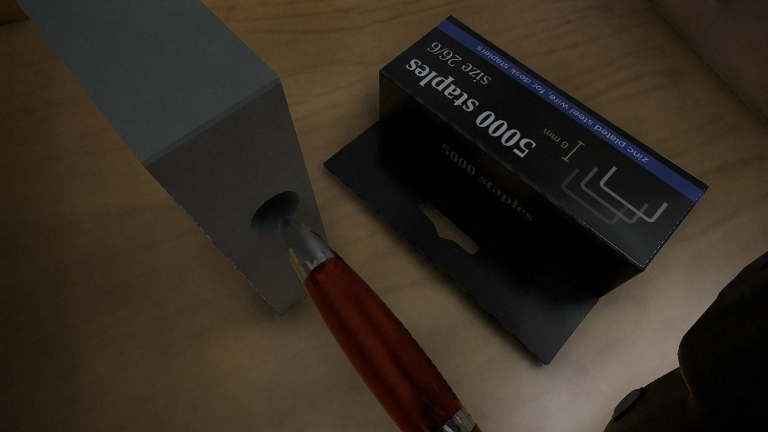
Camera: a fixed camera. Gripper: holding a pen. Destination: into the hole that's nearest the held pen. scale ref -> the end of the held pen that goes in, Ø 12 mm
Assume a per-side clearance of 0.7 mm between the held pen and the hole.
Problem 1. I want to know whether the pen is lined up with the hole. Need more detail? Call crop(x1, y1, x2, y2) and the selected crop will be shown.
crop(210, 160, 480, 430)
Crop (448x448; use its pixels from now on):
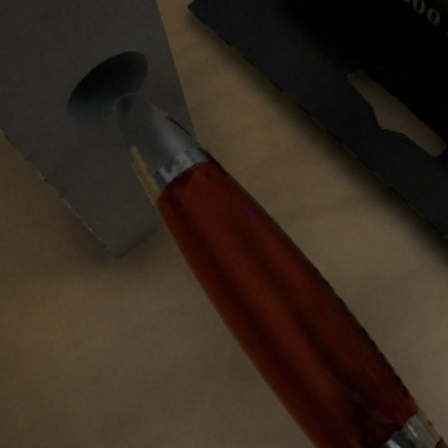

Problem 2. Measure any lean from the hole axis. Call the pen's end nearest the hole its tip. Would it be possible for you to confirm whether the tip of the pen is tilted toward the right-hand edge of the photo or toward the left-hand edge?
It is tilted toward the right-hand edge.

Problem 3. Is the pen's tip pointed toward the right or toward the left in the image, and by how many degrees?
Toward the right, 4°

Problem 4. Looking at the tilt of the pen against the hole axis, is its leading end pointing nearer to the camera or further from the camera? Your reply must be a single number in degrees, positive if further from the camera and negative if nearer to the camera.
-1

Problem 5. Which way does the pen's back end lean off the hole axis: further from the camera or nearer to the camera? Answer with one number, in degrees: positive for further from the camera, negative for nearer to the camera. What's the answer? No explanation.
+1
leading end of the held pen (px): [123, 101]
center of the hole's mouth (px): [108, 88]
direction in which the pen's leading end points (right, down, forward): [-0.62, -0.72, 0.33]
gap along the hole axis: 2.7 mm
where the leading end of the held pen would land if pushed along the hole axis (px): [111, 87]
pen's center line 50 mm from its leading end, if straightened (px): [385, 399]
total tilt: 4 degrees
